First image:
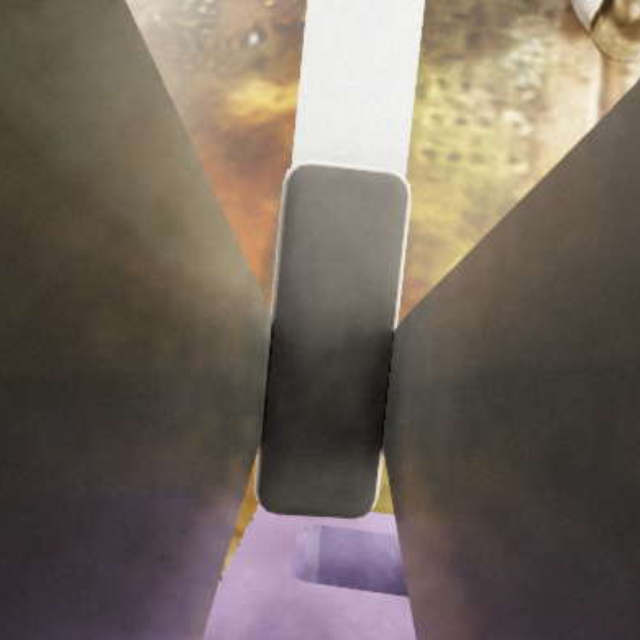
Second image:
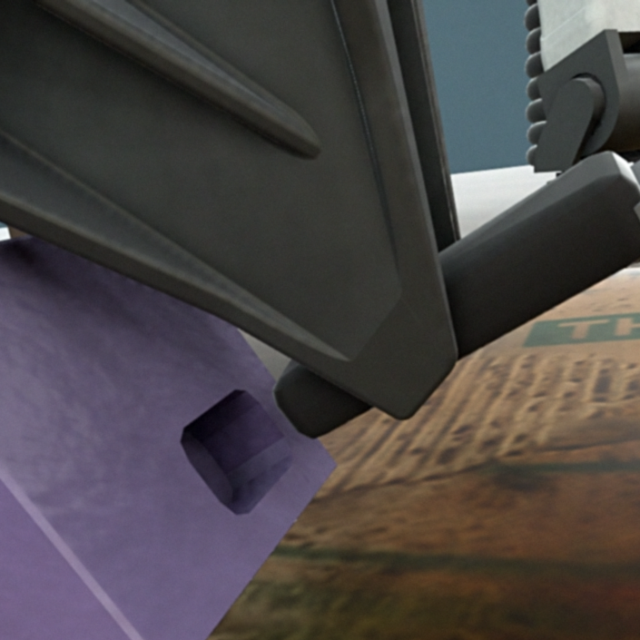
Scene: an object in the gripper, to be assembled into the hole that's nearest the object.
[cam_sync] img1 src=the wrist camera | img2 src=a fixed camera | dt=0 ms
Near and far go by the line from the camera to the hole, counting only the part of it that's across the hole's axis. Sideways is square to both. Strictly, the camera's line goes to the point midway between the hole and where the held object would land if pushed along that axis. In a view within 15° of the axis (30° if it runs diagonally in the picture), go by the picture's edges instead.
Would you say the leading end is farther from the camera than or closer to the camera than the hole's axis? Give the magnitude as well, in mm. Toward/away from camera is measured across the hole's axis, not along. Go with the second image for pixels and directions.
Farther, 9 mm
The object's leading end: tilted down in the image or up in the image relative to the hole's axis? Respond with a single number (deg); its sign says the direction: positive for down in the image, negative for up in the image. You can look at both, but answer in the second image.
-3
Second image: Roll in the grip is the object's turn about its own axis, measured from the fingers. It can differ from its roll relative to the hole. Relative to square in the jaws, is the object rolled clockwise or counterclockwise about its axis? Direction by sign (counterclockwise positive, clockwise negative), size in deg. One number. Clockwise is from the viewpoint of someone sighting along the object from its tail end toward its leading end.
1
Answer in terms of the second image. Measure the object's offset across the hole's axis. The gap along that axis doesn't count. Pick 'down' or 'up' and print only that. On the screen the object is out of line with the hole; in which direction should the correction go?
down
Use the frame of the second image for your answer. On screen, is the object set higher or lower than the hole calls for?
higher
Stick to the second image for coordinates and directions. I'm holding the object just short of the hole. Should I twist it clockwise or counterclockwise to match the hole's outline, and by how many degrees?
Clockwise, 10 degrees.
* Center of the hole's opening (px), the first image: (364, 558)
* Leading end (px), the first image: (314, 507)
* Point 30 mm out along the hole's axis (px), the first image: (380, 384)
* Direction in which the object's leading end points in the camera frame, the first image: [-0.10, 0.99, 0.06]
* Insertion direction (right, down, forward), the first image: [-0.08, 0.99, 0.10]
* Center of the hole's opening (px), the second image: (241, 447)
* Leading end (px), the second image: (298, 395)
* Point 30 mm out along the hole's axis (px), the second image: (396, 344)
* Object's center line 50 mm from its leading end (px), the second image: (595, 216)
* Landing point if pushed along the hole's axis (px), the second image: (260, 421)
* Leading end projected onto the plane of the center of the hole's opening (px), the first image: (310, 555)
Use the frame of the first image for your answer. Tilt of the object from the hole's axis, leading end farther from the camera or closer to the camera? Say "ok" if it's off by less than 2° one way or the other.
Closer
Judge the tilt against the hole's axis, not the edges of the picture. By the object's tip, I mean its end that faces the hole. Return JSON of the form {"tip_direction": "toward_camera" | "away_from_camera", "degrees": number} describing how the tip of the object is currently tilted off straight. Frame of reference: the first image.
{"tip_direction": "toward_camera", "degrees": 3}
